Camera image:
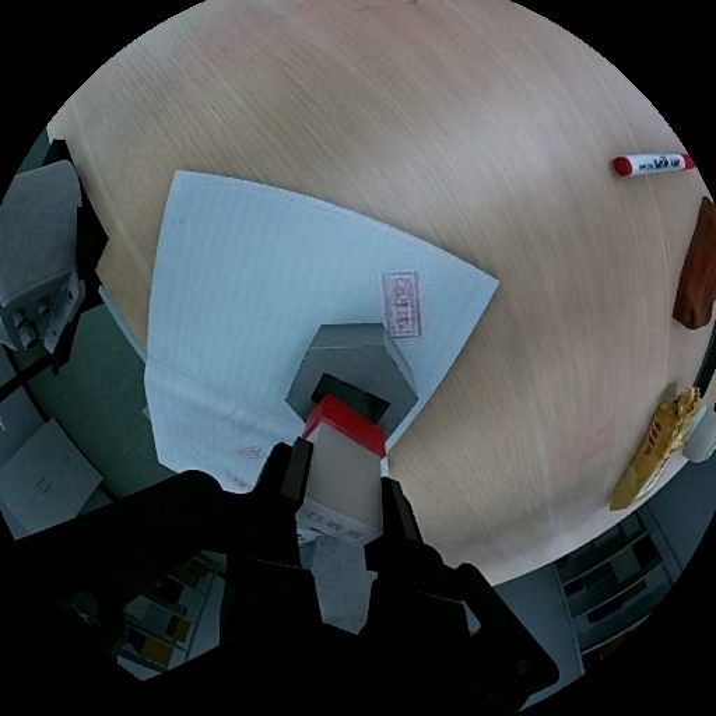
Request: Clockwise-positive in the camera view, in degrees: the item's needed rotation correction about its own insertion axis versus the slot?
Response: -11°
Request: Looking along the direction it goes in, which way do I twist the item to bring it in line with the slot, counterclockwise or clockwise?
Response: Twist it 11° counterclockwise.
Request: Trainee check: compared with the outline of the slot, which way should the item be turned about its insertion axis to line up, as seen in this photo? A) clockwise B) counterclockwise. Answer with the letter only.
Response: B
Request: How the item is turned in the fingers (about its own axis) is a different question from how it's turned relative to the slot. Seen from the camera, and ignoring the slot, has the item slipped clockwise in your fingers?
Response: Yes
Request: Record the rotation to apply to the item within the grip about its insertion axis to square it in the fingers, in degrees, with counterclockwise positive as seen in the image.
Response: +7°
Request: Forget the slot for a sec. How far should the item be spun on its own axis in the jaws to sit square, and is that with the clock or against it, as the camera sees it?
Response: 7 degrees against the clock
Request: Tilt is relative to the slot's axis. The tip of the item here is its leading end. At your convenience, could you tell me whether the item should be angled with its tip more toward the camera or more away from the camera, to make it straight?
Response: Toward
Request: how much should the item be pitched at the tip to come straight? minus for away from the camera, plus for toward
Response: +5°
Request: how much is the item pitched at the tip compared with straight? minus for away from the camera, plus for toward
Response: -5°
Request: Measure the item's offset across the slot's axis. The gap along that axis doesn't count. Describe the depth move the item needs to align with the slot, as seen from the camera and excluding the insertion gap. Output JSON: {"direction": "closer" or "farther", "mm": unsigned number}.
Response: {"direction": "closer", "mm": 12}
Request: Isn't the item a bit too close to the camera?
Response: No
